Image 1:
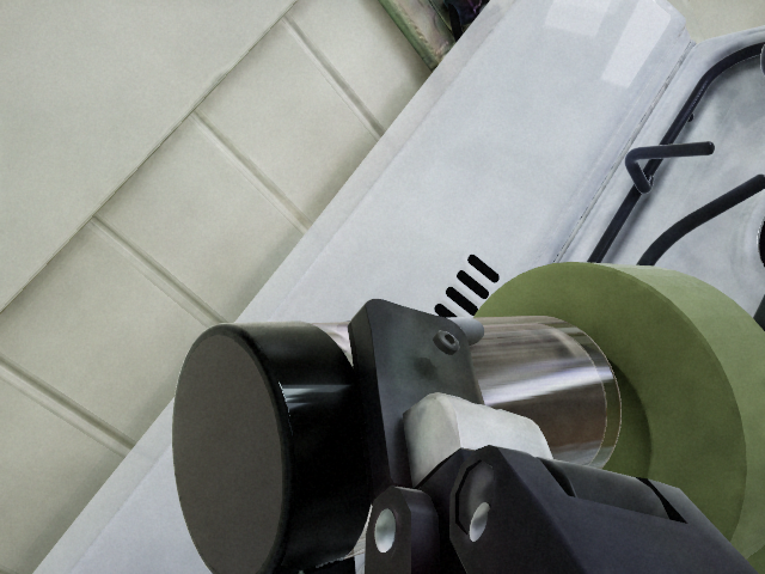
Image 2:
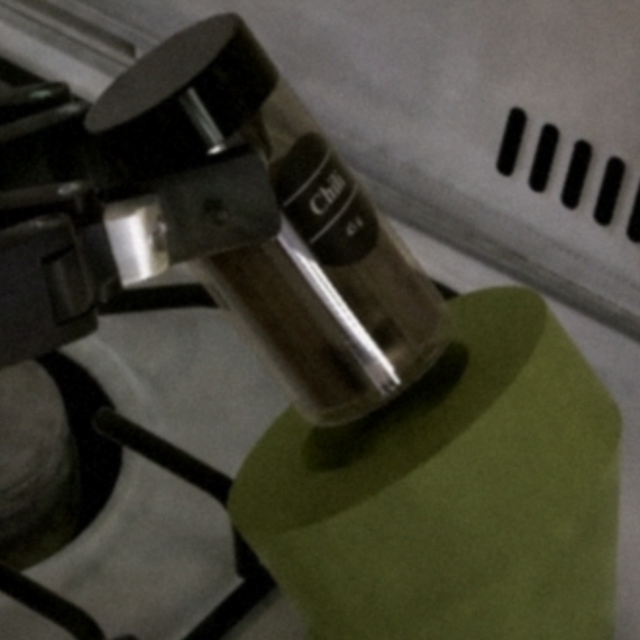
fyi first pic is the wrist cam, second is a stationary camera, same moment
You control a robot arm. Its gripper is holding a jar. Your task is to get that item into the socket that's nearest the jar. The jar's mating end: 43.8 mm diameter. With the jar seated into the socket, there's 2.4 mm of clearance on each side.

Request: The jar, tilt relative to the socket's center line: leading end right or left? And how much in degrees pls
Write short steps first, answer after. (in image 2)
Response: Leading end at (382, 371)
50 mm back along its center line: (263, 208)
If it were straight, that would be at (264, 207)
The difference has a component of 1.4 px left
At about 4.28 px/mm, that's 1.4 / 4.28 = 0.3 mm
Its back end leans asin(0.3 / 50) = 0° that way
Final answer: 0 deg
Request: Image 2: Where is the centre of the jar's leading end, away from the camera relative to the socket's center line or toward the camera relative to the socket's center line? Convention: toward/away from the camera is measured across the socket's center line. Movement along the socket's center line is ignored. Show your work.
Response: Image 2: leading end at (382, 371), socket at (383, 406)
Image 1: leading end at (548, 400), socket at (566, 431)
Let g be the gap along the axis, d the offset away from image 2's camera, and s the offset to the right in image 2
s ≈ 4.6 mm
In image 2 it looks 6.9 mm out along the axis: 0.94 g + 0.34 d = 6.9
In image 1 it looks -8.6 mm across the axis (down is positive): 0.52 d - 0.85 s = -8.6
Solving: g = 10.6 mm, d = -9.0 mm
Final answer: toward
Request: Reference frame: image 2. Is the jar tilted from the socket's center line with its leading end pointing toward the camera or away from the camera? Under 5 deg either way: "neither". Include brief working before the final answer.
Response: Leading end at (382, 371)
50 mm back along its center line: (263, 208)
If it were straight, that would be at (264, 207)
The difference has a component of 0.2 px toward the camera
At about 1.24 px/mm, that's 0.2 / 1.24 = 0.2 mm
Its back end leans asin(0.2 / 50) = 0° that way
Final answer: neither
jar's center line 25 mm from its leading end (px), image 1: (483, 411)
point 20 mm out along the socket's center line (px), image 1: (518, 441)
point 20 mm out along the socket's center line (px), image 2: (337, 342)
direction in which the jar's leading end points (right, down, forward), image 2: [0.57, 0.76, 0.32]
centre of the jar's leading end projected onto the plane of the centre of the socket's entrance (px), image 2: (407, 404)
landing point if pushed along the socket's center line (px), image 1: (572, 396)
